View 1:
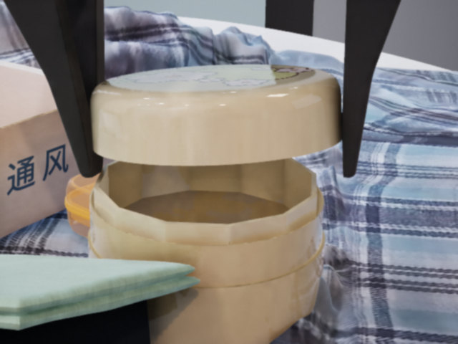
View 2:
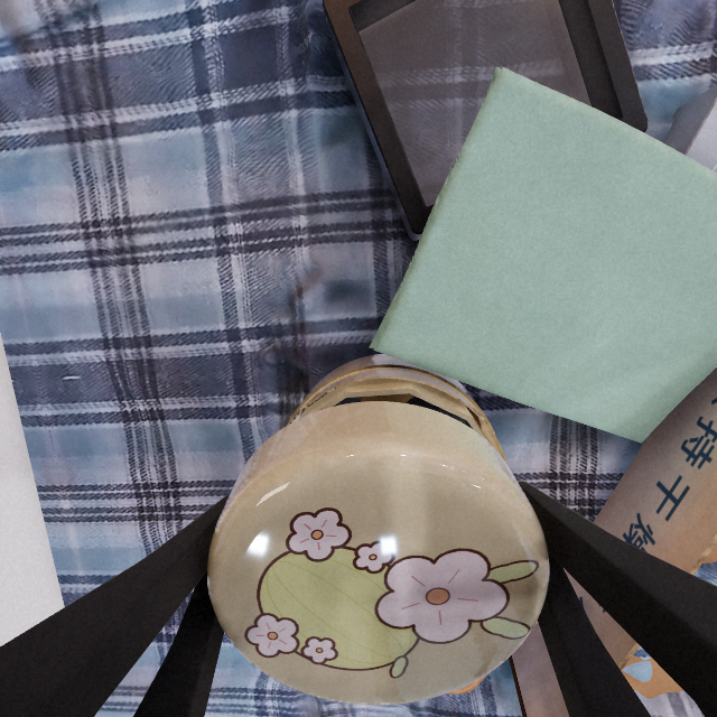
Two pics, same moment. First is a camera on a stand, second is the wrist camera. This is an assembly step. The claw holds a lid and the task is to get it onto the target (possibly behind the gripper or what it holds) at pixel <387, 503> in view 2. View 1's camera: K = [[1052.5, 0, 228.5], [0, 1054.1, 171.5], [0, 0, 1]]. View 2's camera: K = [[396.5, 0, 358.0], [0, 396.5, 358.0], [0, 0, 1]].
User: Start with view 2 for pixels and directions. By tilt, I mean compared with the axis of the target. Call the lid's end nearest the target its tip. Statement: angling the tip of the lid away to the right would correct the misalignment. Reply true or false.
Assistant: true

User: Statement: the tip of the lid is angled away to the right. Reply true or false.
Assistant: false

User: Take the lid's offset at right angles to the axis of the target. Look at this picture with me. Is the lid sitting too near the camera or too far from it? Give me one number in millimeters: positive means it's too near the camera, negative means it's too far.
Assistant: -1.1 mm

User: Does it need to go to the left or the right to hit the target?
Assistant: right

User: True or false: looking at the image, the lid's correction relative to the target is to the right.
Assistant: True

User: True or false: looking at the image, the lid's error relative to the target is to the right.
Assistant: False

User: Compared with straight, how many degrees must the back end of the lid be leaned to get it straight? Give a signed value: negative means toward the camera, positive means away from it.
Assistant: -9°

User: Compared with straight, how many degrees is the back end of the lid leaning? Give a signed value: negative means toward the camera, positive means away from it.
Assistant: +9°

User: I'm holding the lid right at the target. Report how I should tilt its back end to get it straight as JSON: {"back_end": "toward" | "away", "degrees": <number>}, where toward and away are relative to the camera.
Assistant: {"back_end": "toward", "degrees": 9}
